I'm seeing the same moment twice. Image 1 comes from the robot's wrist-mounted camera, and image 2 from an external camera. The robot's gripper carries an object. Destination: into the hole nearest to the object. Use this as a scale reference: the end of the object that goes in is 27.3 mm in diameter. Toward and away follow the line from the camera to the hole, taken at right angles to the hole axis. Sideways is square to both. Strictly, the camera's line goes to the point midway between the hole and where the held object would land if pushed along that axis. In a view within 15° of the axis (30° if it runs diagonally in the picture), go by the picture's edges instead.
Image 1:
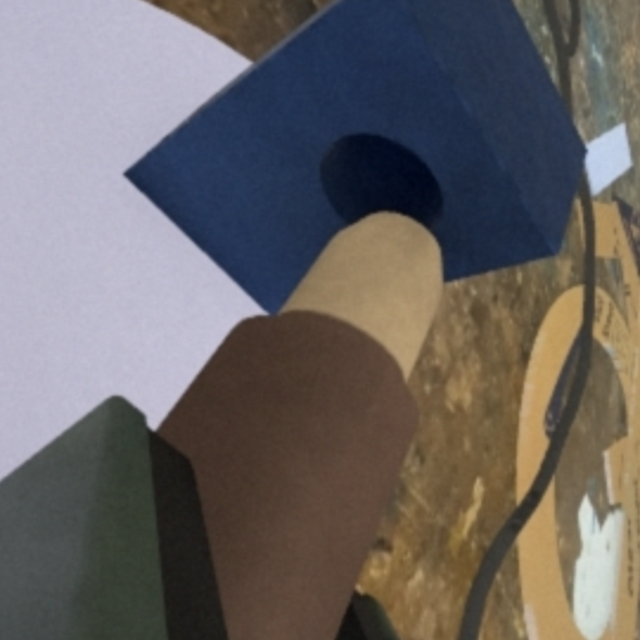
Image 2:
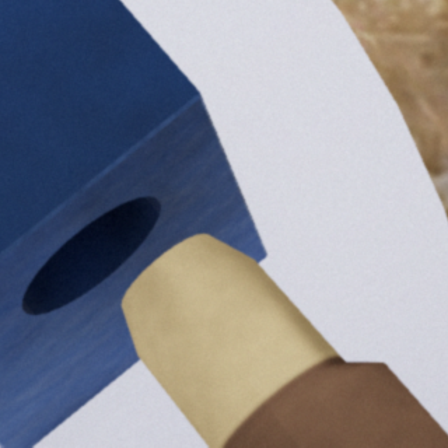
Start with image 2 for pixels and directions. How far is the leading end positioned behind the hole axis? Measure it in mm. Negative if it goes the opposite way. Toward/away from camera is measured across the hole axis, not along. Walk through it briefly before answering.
Image 2: leading end at (162, 267), hole at (92, 256)
Image 1: leading end at (400, 244), hole at (380, 193)
Let g be the gap along the axis, d the offset away from image 2's camera, and s the offset to the right in image 2
s ≈ 7.6 mm
In image 2 it looks 8.4 mm out along the axis: 0.95 g + 0.3 d = 8.4
In image 1 it looks 6.2 mm out along the axis: 0.7 g + 0.65 d + 0.28 s = 6.2
Solving: g = 10.4 mm, d = -4.9 mm
Answer: -4.9

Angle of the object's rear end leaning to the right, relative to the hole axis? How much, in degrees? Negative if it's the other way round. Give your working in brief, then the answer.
Leading end at (162, 267)
30 mm back along its center line: (281, 410)
If it were straight, that would be at (280, 410)
The difference has a component of 0.6 px to the right
At about 6.45 px/mm, that's 0.6 / 6.45 = 0.1 mm
Its rear end leans asin(0.1 / 30) = 0° that way
Answer: 0
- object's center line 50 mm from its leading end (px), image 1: (277, 467)
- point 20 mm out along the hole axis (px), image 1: (340, 255)
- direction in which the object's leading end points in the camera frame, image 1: [0.35, -0.73, 0.59]
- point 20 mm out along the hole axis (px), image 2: (167, 348)
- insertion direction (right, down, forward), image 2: [-0.60, -0.71, 0.36]
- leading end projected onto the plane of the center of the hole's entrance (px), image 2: (122, 218)
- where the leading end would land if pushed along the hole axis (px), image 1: (418, 212)

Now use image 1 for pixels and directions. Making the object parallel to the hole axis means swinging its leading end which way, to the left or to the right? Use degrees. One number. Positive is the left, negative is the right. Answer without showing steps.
0
